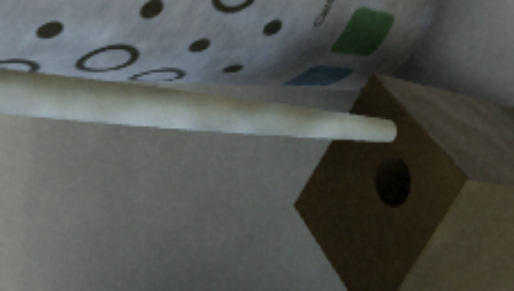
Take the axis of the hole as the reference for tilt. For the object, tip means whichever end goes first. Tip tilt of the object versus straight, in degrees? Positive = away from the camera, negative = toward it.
-5°
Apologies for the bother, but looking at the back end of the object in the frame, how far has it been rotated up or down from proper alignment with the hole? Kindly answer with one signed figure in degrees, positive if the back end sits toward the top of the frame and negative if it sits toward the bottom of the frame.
-3°
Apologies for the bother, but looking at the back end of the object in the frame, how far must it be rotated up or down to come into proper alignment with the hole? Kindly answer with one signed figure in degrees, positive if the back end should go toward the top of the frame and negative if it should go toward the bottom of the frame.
+3°
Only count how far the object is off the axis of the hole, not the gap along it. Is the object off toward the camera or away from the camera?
toward the camera
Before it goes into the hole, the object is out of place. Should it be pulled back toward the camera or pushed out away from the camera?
Pushed out
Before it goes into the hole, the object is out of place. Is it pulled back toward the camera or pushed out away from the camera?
Pulled back
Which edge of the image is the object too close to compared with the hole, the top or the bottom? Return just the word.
top
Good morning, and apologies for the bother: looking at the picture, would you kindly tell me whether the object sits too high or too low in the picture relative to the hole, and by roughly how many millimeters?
Too high, by 7.4 mm
